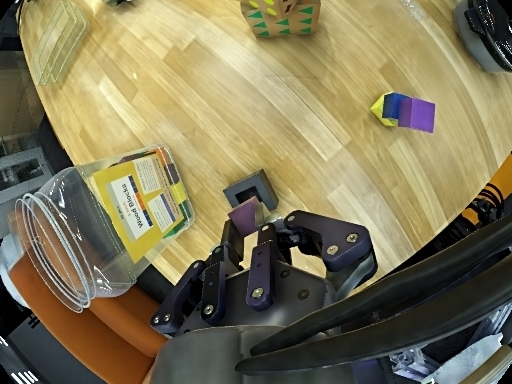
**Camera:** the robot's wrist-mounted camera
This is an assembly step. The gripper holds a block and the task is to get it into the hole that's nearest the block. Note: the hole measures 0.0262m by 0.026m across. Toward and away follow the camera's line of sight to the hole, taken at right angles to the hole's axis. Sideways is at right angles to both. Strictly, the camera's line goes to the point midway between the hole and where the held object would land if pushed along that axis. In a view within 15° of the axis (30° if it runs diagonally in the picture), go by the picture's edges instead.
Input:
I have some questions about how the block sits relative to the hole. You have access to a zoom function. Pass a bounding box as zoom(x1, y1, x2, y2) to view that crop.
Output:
zoom(190, 160, 290, 260)
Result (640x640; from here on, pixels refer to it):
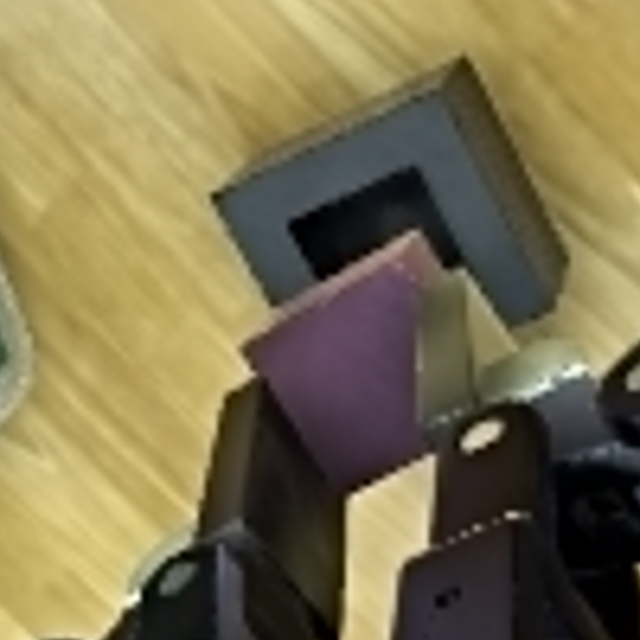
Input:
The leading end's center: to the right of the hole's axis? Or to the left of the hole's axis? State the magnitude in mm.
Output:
7.3 mm right
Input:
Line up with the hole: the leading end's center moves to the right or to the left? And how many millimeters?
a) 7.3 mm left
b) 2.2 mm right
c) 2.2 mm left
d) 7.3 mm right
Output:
a
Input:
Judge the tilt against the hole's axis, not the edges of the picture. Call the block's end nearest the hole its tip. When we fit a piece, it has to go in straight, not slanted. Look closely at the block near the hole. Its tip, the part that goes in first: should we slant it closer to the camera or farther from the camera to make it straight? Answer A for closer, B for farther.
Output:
A
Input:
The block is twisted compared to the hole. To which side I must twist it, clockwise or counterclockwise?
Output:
Clockwise
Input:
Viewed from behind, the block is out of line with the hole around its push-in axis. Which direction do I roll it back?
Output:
Clockwise
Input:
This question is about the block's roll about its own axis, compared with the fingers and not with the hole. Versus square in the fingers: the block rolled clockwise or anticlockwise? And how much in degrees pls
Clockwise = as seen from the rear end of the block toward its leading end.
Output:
0°
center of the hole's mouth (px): (383, 259)
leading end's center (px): (389, 339)
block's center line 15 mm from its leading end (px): (376, 364)
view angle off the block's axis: 15°
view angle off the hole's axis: 24°
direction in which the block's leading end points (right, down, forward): [0.10, -0.14, 0.99]
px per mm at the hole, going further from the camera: 5.2
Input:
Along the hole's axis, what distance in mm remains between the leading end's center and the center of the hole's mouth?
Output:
Can't tell exactly at this size: about 15 to 40 mm. A closer look would help.
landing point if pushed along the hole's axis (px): (430, 263)
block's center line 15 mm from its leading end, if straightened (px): (365, 382)
